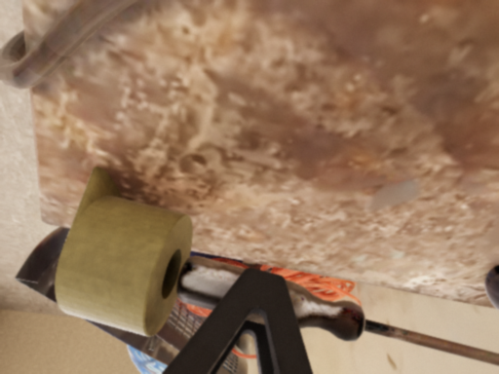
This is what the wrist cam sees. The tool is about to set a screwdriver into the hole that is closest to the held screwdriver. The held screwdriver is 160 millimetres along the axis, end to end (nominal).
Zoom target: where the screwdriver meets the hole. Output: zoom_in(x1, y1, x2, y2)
zoom_in(130, 154, 350, 374)
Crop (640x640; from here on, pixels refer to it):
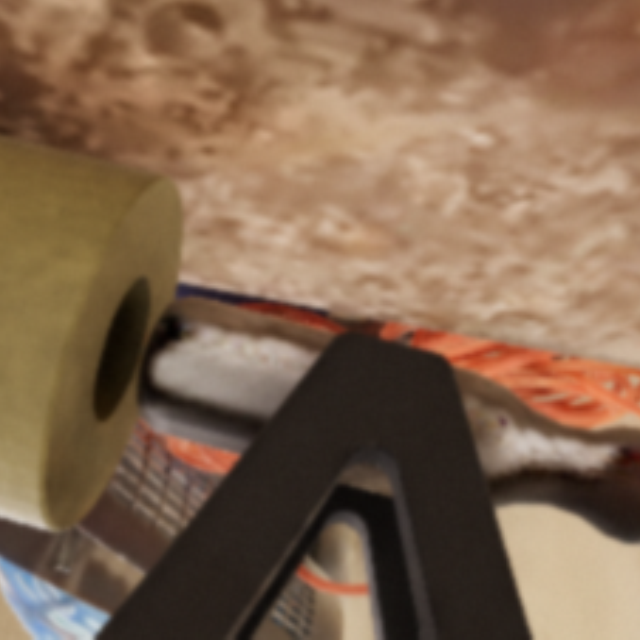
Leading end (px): [147, 354]
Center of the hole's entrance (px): [123, 347]
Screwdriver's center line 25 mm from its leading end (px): [332, 403]
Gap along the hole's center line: 3.6 mm
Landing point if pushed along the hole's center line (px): [120, 347]
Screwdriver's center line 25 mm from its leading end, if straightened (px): [332, 403]
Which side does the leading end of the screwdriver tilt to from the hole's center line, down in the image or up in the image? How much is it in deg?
0°
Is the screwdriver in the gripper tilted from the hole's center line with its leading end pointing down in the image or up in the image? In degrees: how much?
0°
